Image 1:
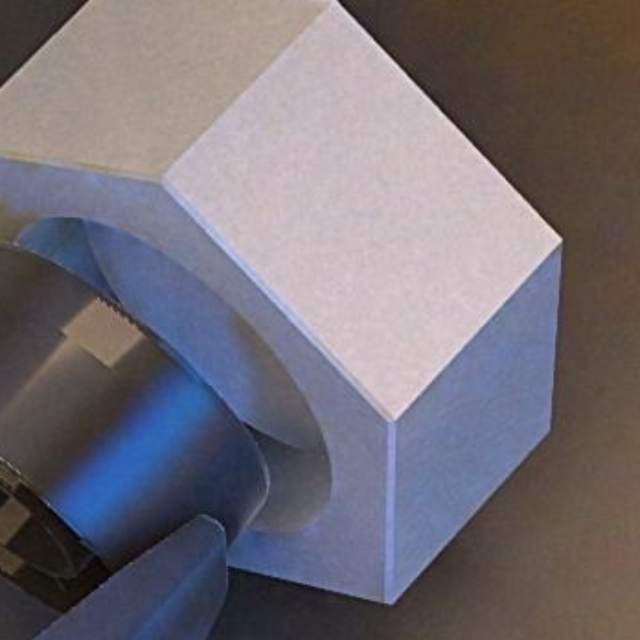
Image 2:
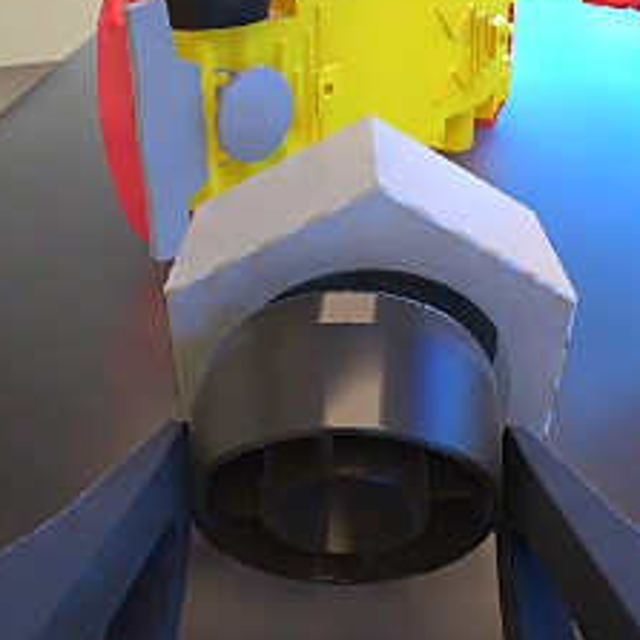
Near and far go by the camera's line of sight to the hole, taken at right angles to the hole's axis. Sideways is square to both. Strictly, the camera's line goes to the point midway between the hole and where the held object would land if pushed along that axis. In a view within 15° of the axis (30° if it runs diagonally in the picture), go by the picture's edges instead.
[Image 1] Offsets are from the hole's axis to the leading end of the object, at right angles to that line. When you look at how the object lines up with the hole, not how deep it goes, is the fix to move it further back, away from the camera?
Yes

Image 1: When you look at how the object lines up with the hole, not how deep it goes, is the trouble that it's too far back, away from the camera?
No

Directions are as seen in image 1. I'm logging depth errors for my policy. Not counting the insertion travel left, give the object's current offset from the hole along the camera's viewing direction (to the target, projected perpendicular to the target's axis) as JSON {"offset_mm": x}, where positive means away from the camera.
{"offset_mm": -2.2}

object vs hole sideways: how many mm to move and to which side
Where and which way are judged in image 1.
5.1 mm, right

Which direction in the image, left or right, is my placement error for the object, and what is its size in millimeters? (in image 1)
Left, 5.1 mm

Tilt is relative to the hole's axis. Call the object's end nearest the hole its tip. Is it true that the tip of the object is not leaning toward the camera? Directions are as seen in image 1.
No

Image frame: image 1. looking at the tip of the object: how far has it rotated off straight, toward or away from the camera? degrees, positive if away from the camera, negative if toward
-10°

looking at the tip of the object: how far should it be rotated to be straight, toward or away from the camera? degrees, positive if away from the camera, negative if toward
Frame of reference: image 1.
+10°
